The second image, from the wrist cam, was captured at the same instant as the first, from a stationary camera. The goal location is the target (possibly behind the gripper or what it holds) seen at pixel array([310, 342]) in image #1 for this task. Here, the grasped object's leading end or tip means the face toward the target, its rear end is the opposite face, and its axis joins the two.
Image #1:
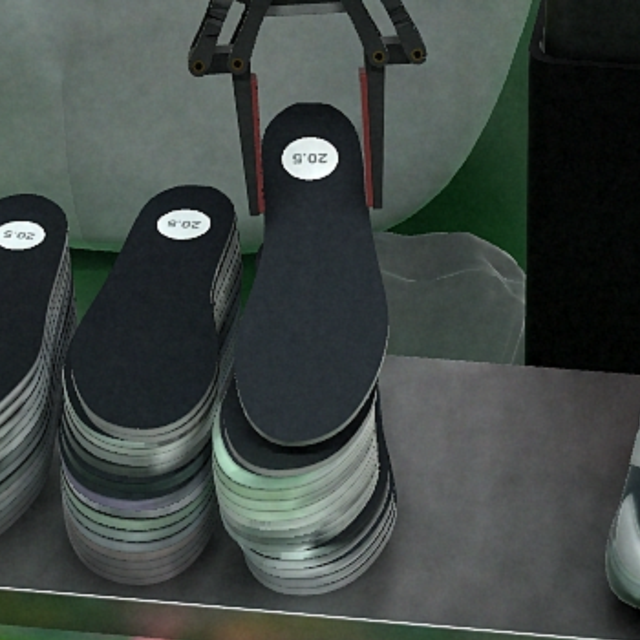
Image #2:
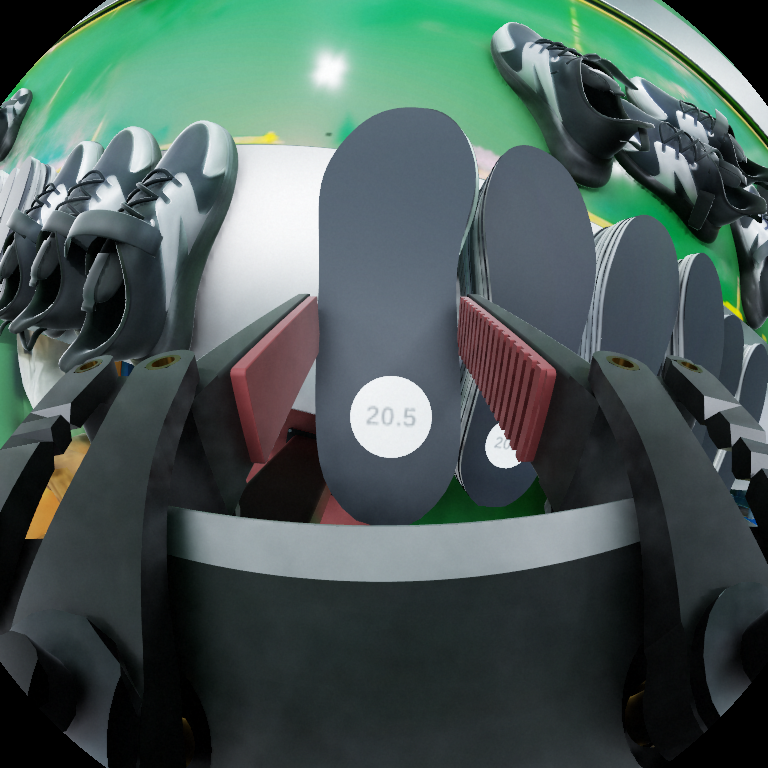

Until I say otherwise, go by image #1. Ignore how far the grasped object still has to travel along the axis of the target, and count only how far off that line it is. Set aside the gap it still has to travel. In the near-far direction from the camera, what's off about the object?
It's too far from the camera.
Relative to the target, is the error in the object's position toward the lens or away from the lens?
Away from the lens
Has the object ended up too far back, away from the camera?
Yes
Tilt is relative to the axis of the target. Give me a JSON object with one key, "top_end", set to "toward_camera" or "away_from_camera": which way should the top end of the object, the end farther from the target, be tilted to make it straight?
{"top_end": "away_from_camera"}
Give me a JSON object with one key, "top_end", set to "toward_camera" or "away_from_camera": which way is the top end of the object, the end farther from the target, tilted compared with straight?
{"top_end": "toward_camera"}
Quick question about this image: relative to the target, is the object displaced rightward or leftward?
It's displaced rightward.
